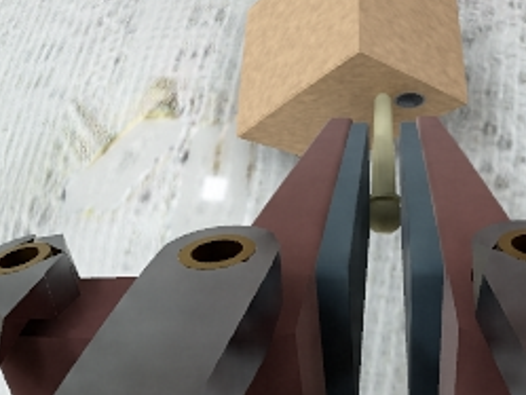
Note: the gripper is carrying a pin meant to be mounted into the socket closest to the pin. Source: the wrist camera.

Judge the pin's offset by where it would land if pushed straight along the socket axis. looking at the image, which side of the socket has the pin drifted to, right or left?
left

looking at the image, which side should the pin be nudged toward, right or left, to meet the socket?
right

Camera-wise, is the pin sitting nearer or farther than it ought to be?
nearer
